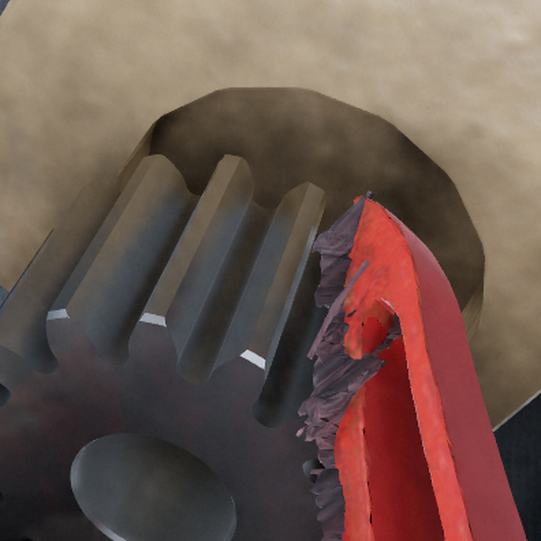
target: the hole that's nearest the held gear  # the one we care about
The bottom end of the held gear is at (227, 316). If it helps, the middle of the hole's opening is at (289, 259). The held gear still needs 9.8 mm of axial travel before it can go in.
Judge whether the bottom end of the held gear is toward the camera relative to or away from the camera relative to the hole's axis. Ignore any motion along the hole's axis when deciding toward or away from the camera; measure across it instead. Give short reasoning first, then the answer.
Leading end at (227, 316), hole at (289, 259)
Gap along the axis ≈ 9.8 mm
Pushed straight in, it lands at (253, 265)
Its miss has a component of 21.8 px away from the camera
Scale that way ≈ 6.95 px/mm
Offset = 21.8 / 6.95 = 3.1 mm
=> away

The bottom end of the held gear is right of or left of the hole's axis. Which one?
left

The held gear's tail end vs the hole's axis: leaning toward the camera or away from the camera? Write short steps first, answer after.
Leading end at (227, 316)
20 mm back along its center line: (170, 454)
If it were straight, that would be at (162, 444)
The difference has a component of 5.8 px away from the camera
At about 7.54 px/mm, that's 5.8 / 7.54 = 0.8 mm
Its tail end leans asin(0.8 / 20) = 2° that way, so its leading end points toward the camera
=> away

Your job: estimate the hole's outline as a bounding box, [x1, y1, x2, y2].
[110, 87, 483, 413]

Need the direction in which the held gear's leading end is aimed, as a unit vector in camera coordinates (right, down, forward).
[0.28, -0.46, 0.84]

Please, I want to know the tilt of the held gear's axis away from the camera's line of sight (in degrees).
43°
